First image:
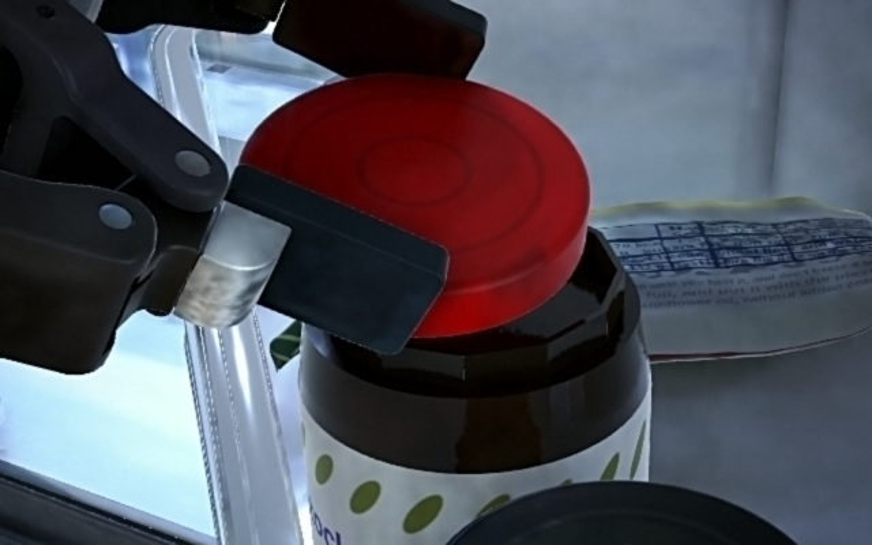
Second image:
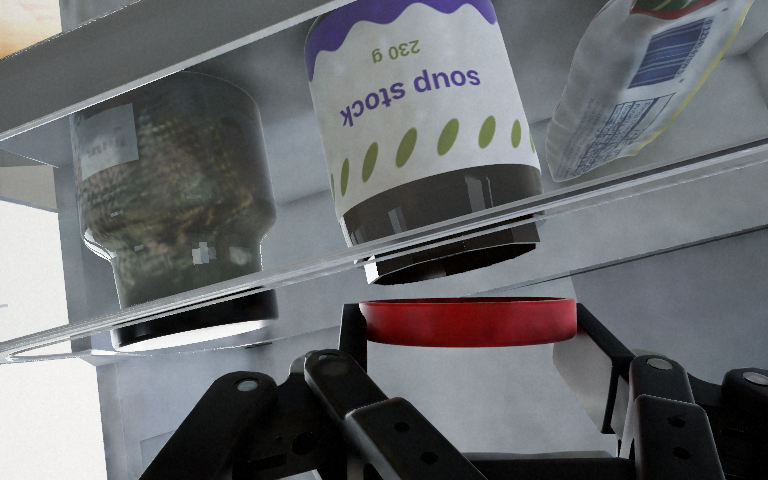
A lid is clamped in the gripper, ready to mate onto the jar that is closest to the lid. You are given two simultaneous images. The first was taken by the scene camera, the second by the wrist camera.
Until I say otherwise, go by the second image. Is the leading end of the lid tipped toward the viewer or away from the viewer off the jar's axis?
Toward
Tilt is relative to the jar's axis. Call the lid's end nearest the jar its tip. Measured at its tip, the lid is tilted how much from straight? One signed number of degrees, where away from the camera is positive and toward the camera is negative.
-4°
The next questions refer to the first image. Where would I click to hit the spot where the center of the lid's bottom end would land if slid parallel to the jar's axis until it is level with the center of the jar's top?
(414, 271)
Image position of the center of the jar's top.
(470, 269)
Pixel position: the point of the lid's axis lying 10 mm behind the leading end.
(414, 174)
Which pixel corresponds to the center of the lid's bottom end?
(411, 217)
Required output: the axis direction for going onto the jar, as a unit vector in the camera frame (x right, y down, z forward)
[0.04, 0.85, 0.52]
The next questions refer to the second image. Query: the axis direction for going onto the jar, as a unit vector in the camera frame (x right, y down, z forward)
[-0.20, -0.96, 0.19]
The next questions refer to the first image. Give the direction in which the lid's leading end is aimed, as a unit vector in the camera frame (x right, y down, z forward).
[-0.06, 0.74, 0.67]
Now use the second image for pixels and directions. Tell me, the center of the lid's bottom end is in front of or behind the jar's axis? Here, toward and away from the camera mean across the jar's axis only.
In front
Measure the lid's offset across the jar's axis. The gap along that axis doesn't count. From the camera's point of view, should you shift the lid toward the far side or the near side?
The far side
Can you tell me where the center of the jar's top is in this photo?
(454, 266)
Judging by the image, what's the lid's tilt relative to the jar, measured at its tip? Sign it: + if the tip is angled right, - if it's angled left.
11°
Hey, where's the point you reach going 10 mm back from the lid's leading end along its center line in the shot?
(465, 332)
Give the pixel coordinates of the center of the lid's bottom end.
(464, 299)
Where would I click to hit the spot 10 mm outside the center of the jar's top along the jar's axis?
(461, 296)
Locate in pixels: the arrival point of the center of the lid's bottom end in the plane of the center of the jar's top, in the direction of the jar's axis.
(455, 262)
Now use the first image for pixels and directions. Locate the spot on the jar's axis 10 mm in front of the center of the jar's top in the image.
(469, 223)
